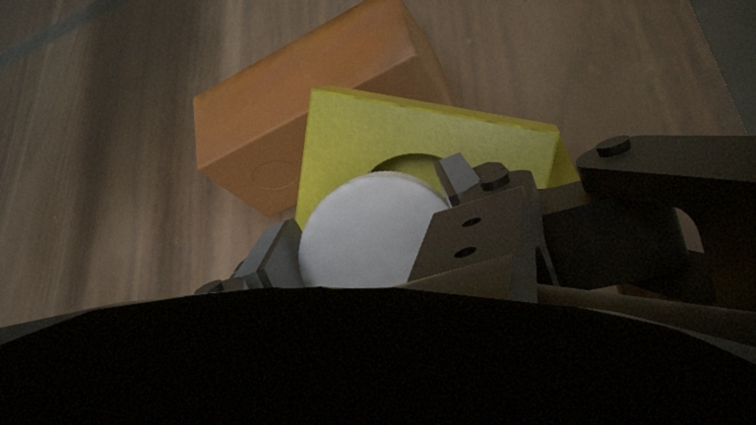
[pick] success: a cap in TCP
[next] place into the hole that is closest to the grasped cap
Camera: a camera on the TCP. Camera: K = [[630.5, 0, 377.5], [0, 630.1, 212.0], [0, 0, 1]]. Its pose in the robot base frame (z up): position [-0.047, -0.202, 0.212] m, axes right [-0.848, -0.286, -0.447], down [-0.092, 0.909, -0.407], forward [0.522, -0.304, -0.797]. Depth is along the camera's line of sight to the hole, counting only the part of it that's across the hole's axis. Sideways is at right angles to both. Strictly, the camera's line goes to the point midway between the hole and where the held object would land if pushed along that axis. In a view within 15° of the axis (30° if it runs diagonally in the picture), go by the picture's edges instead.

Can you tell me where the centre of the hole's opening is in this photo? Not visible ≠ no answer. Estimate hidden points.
(417, 224)
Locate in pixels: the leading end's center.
(386, 246)
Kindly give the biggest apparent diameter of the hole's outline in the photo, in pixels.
144 px
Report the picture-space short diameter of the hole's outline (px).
136 px
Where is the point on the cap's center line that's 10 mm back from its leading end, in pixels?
(384, 253)
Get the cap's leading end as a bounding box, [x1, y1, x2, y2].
[311, 170, 462, 319]
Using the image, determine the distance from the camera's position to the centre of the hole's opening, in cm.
18.8 cm
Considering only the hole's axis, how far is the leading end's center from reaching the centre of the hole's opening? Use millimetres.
35.5 mm
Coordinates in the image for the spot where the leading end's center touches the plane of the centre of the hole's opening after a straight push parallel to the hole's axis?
(409, 211)
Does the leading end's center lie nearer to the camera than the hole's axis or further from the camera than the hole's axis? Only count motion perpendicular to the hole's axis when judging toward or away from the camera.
nearer
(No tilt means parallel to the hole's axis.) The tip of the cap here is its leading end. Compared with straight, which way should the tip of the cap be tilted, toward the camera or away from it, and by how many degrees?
Toward the camera, 11°
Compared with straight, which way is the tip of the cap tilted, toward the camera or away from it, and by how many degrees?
Away from the camera, 11°
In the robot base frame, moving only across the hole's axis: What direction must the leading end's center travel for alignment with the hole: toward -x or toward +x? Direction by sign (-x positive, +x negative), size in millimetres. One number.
2.1
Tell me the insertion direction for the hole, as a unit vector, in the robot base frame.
[0.34, -0.57, -0.75]
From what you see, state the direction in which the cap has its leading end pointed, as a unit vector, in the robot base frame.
[0.47, -0.42, -0.77]
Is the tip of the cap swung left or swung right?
It's swung left.
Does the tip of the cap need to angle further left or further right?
Further right
